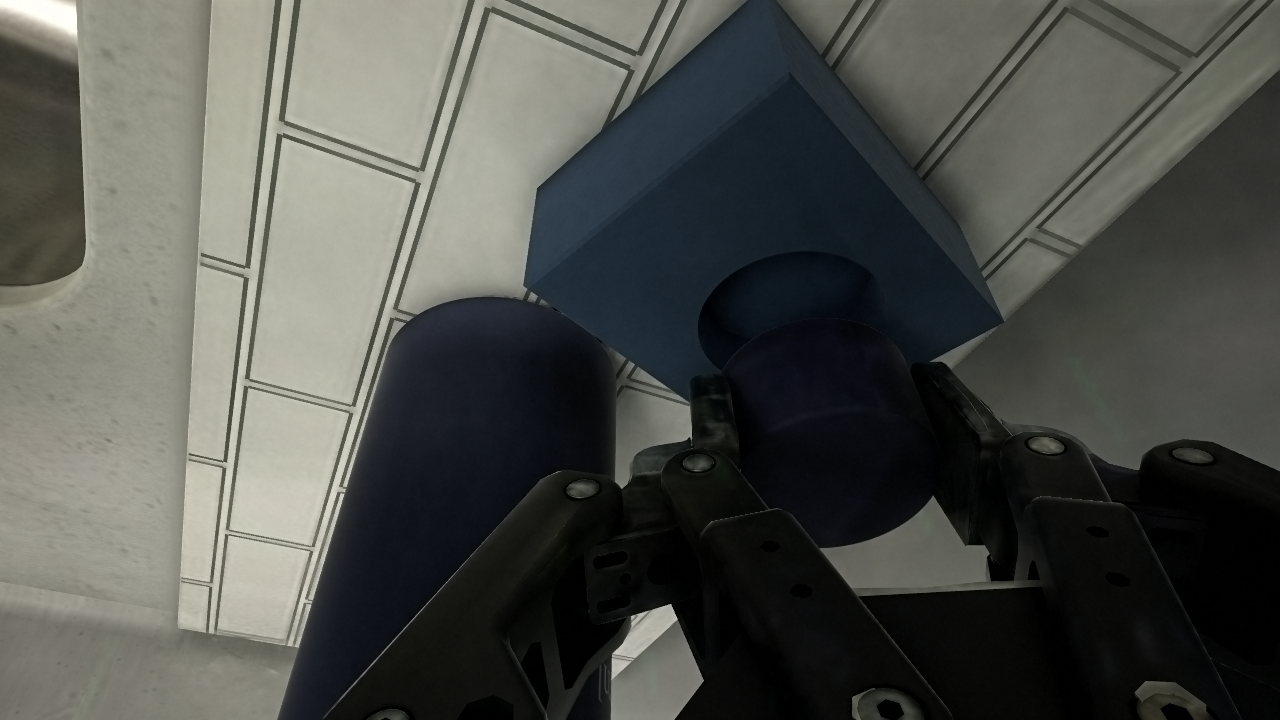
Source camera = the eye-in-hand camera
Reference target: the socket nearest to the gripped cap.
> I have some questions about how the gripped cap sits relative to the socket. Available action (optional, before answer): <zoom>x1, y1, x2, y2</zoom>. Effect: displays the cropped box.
<zoom>640, 190, 1010, 560</zoom>
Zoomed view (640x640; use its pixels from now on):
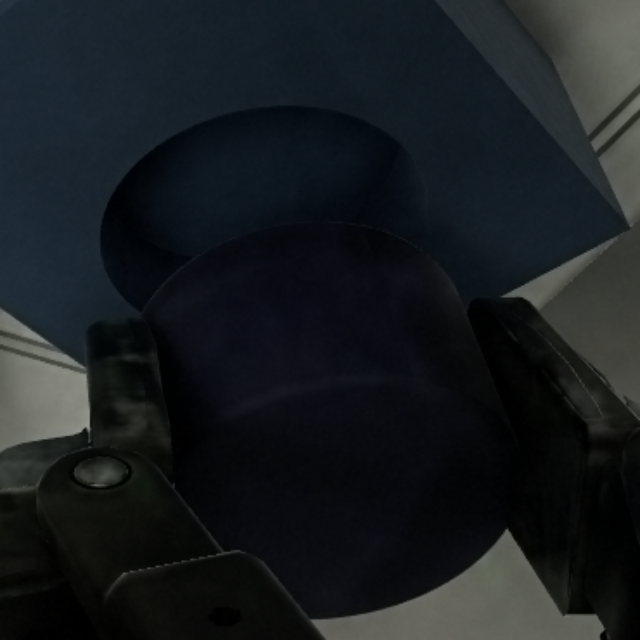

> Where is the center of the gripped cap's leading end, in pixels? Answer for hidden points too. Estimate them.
(293, 347)

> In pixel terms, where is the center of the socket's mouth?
(262, 233)

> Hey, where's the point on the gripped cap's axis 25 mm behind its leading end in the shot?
(330, 497)

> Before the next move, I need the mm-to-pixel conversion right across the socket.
7.6

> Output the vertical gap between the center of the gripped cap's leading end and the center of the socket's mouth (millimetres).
15.8 mm

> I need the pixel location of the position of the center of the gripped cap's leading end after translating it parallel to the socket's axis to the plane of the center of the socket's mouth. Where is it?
(275, 259)

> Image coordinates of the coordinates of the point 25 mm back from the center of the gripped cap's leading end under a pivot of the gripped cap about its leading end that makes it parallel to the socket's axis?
(326, 511)

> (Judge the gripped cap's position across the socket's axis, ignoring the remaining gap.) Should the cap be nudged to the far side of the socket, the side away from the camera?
No

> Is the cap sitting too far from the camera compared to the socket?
Yes

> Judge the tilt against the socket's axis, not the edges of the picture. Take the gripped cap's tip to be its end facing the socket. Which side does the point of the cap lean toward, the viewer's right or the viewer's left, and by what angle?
The viewer's left, 2°

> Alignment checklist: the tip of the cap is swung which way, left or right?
left

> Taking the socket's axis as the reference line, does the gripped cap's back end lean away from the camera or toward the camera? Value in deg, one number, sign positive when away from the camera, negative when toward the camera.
-5
